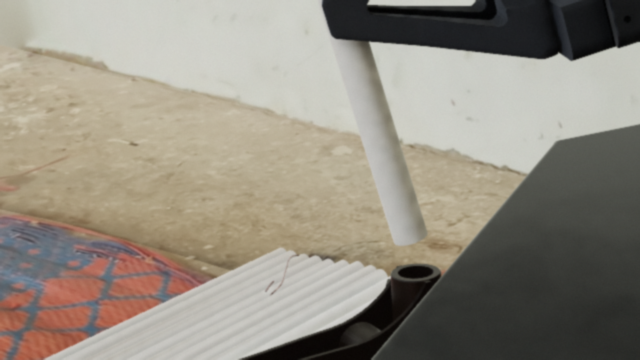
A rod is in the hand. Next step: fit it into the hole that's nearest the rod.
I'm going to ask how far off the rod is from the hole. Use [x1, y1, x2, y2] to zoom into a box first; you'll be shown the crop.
[330, 120, 530, 320]
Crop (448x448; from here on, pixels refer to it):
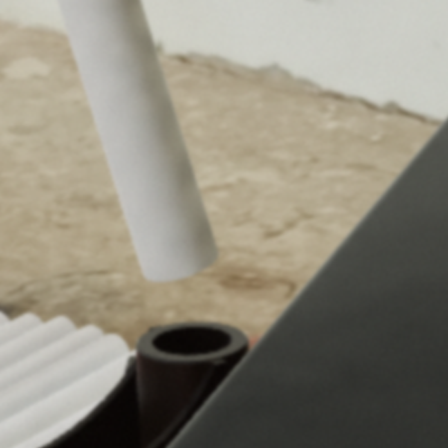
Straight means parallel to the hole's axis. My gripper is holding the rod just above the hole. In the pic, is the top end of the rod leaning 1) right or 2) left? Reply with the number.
2
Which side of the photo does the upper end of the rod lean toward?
The left.
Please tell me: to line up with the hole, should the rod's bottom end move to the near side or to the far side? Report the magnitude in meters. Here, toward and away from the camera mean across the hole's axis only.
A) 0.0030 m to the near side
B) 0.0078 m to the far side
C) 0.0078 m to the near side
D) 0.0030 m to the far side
A
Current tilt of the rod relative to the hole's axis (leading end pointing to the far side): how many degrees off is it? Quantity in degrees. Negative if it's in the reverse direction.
1.7
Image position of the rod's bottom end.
(180, 263)
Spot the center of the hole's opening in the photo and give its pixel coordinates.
(192, 341)
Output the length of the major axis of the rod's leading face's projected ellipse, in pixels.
78
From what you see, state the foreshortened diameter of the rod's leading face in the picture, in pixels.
28
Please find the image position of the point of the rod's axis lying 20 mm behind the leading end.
(147, 157)
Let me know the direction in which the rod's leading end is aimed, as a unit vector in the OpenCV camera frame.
[0.30, 0.91, 0.30]
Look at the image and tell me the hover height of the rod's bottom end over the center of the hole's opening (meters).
0.0130
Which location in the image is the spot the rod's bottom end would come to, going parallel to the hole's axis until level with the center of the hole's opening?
(185, 335)
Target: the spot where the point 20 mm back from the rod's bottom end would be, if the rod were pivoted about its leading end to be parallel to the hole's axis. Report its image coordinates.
(173, 152)
